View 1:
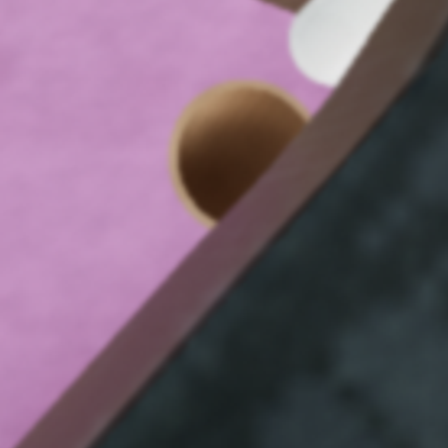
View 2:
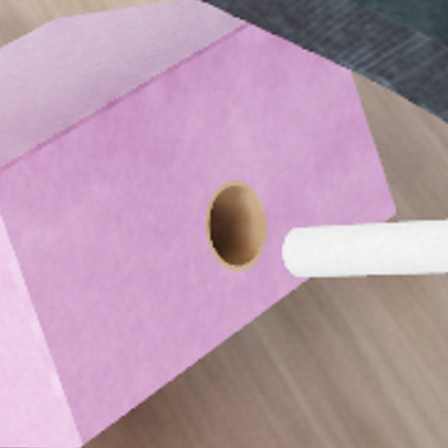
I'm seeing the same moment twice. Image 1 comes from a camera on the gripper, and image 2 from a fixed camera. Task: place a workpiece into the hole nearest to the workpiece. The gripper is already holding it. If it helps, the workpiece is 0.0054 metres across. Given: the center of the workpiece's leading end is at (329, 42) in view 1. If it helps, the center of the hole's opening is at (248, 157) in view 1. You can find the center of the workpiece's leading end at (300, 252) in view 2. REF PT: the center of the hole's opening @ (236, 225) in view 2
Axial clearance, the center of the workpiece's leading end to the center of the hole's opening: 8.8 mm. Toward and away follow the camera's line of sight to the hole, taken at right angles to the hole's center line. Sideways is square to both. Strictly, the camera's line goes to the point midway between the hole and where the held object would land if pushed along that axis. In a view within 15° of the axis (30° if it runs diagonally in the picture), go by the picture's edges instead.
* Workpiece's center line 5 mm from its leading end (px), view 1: (367, 4)
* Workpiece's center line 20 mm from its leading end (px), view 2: (434, 246)
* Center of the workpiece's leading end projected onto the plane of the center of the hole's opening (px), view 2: (241, 255)
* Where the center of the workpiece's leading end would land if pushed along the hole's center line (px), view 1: (275, 114)
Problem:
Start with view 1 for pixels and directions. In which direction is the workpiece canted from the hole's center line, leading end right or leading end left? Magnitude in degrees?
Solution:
Left, 5.1 deg
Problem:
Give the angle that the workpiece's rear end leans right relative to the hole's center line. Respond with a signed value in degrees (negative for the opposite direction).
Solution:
5.1
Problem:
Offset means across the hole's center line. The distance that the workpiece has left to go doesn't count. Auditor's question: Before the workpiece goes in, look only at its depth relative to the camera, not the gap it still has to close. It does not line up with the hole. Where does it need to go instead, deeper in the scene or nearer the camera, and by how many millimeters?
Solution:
Nearer the camera, 3.3 mm
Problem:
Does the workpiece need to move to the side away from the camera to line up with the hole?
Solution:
No
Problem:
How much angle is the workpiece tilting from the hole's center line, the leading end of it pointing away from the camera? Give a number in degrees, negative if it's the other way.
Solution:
0.4
